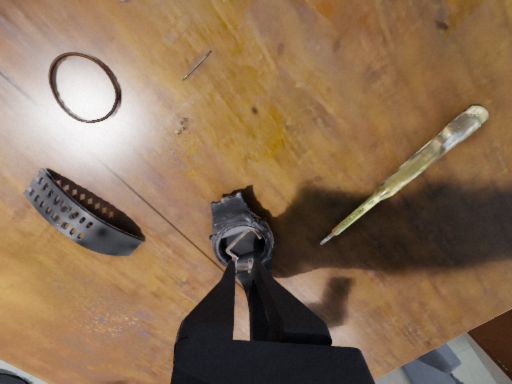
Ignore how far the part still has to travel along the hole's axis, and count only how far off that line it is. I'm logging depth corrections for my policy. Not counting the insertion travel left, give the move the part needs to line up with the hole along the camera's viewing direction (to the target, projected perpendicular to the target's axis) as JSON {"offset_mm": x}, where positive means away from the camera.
{"offset_mm": 1.9}

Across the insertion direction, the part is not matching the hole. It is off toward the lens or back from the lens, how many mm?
Toward the lens, 1.9 mm.

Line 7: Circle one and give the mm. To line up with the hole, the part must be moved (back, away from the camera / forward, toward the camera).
Back, away from the camera, 1.9 mm

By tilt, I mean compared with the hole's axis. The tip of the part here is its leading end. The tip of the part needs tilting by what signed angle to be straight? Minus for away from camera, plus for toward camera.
-13.5°

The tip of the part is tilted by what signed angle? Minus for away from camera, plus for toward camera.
+13.5°

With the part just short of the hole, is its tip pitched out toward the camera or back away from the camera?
Out toward the camera
